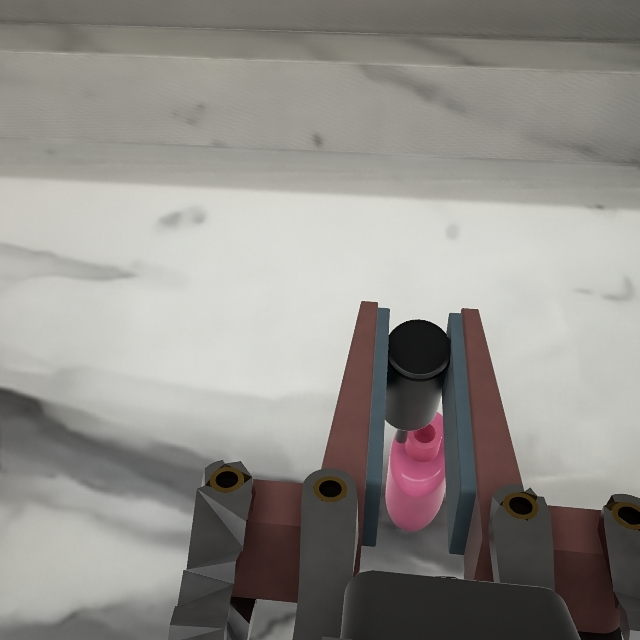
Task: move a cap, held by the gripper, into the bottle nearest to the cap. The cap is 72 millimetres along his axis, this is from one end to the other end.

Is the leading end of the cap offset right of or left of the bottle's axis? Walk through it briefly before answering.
Bottom at (401, 437), bottle at (424, 432)
Gap along the axis ≈ 1.0 mm
Pushed straight in, it lands at (401, 438)
Its miss has a component of 22.3 px left
Scale that way ≈ 3.15 px/mm
Offset = 22.3 / 3.15 = 7.1 mm
Final answer: left
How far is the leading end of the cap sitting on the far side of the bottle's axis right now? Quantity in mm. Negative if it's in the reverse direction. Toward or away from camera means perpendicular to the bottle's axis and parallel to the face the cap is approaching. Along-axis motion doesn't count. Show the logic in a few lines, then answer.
Bottom at (401, 437), bottle at (424, 432)
Gap along the axis ≈ 1.0 mm
Pushed straight in, it lands at (401, 438)
Its miss has a component of 9.4 px toward the camera
Scale that way ≈ 2.85 px/mm
Offset = 9.4 / 2.85 = 3.3 mm
Final answer: -3.3
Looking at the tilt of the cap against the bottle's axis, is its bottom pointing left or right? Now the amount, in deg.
left, 2°
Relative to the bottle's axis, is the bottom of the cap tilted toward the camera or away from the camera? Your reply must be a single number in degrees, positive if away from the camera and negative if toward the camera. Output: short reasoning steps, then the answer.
If it were straight, the cap would be seen about 25° from end-on
It's seen about 17° from end-on
Its top leans 25 - 17 = 8° toward the camera, so its bottom points away from the camera
Final answer: 8
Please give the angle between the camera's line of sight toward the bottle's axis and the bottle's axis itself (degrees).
25°
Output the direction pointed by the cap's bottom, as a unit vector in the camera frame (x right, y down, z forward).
[0.04, 0.43, 0.90]
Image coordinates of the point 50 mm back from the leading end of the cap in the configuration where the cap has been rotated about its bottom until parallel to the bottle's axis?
(409, 358)
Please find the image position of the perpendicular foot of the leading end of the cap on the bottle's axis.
(424, 431)
